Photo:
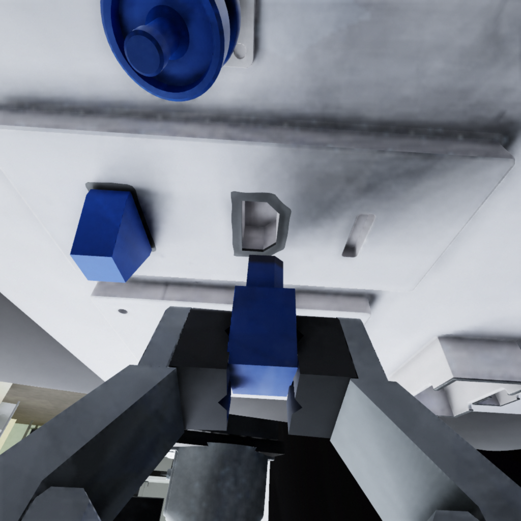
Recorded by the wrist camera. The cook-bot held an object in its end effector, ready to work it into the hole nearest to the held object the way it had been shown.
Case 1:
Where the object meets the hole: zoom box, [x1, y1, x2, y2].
[120, 140, 430, 450]
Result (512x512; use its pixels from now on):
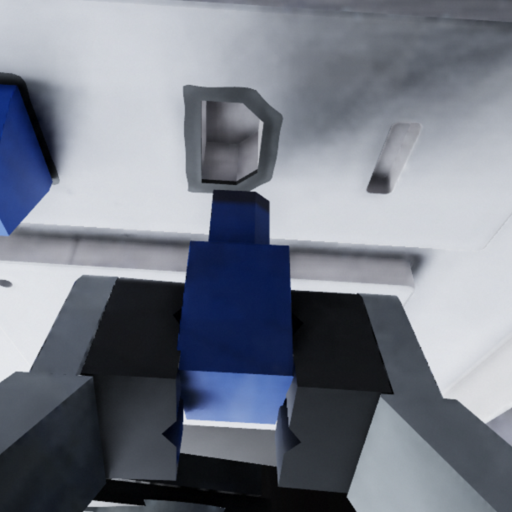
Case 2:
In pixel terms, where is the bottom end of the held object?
(240, 224)
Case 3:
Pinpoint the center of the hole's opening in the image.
(230, 147)
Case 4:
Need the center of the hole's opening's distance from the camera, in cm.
7.7 cm
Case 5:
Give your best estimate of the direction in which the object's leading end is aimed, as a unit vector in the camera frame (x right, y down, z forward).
[0.05, -0.78, 0.62]
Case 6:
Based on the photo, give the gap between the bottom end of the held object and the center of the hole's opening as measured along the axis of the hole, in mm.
12.9 mm
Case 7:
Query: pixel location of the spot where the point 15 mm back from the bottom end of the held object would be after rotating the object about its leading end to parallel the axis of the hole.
(236, 313)
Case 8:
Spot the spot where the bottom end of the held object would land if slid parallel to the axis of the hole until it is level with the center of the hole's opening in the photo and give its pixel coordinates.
(242, 165)
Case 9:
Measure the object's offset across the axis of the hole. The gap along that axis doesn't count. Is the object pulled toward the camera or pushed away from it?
pushed
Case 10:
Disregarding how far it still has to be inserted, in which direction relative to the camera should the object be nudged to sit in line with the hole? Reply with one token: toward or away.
toward
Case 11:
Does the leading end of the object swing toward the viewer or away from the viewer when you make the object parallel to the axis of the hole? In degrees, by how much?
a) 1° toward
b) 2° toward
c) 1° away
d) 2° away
d
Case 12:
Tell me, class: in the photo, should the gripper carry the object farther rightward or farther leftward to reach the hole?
It should carry it farther leftward.
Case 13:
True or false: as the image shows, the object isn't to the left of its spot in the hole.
True
